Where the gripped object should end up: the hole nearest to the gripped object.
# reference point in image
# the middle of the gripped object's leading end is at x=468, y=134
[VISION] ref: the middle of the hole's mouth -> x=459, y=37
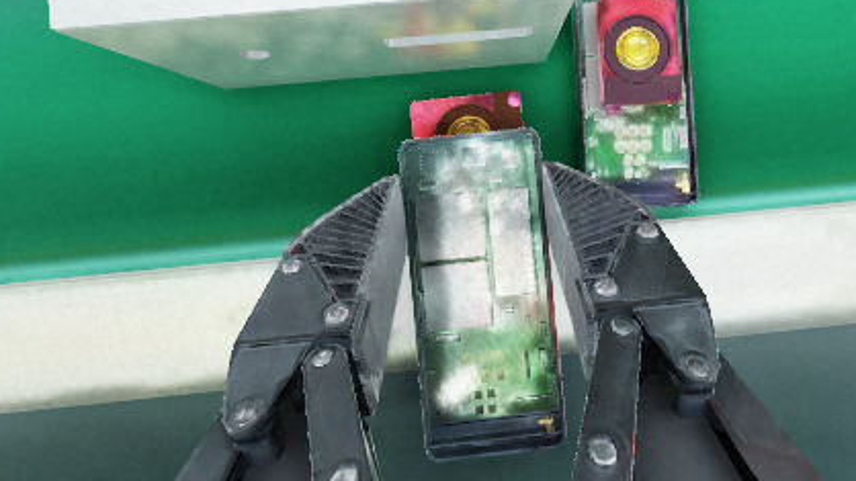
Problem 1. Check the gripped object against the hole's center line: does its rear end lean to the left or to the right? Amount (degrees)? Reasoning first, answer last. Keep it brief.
Leading end at x=468, y=134
50 mm back along its center line: x=482, y=273
If it were straight, that would be at x=481, y=274
The difference has a component of 1.3 px to the right
At about 2.81 px/mm, that's 1.3 / 2.81 = 0.5 mm
Its rear end leans asin(0.5 / 50) = 1° that way, so its leading end points to the left
Final answer: 1° right

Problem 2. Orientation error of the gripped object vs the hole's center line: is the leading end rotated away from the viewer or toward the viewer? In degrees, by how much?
1° toward
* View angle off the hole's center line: 73°
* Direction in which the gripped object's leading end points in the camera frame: [-0.10, -0.99, 0.00]
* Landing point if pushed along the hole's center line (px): x=460, y=40
